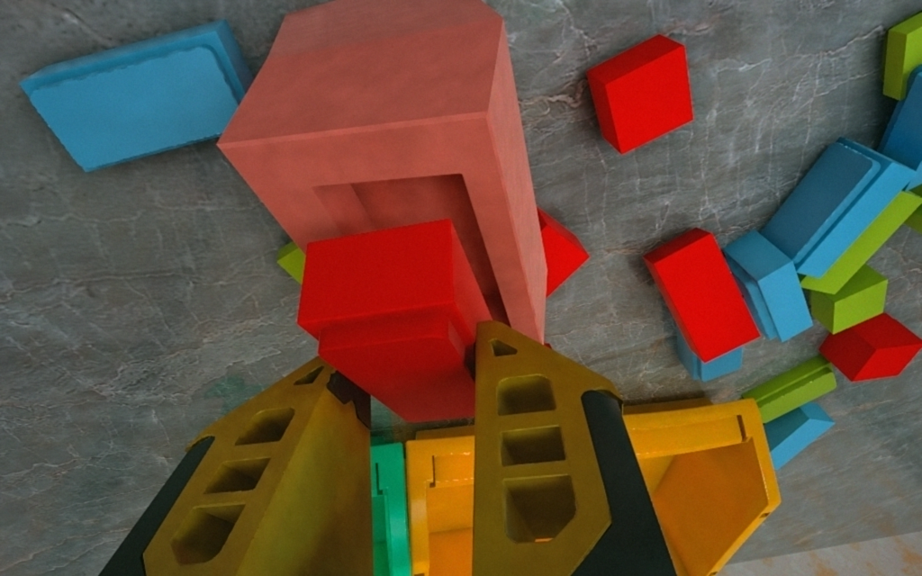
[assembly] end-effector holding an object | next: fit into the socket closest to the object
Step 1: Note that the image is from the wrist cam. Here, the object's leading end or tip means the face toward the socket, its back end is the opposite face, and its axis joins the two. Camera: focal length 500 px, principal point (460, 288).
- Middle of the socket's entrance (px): (427, 270)
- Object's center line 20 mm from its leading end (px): (421, 372)
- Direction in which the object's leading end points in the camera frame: [-0.04, -0.87, 0.49]
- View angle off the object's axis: 62°
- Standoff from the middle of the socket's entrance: 12.0 mm
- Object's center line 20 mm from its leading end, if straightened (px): (406, 369)
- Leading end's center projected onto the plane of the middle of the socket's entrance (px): (429, 262)
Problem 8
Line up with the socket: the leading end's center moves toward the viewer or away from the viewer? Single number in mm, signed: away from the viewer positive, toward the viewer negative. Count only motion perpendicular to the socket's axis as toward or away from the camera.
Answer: 3.7
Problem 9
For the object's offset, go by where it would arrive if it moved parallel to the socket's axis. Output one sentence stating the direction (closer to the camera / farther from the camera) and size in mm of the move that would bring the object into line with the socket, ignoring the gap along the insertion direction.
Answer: Move it 3.7 mm farther from the camera.
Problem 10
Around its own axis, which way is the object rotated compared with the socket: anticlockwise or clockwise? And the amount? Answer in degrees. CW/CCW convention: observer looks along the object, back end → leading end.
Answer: Clockwise, 1°
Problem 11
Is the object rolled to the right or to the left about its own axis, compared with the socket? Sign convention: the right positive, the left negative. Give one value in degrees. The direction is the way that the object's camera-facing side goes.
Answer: 1
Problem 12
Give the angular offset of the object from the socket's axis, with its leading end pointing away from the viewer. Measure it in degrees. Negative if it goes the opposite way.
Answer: -2
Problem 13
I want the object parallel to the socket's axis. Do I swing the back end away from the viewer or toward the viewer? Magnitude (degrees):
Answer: Toward, 2°
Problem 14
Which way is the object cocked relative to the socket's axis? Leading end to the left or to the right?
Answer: Left
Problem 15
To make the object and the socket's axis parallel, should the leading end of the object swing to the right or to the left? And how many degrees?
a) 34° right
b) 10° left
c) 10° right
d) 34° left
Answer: c
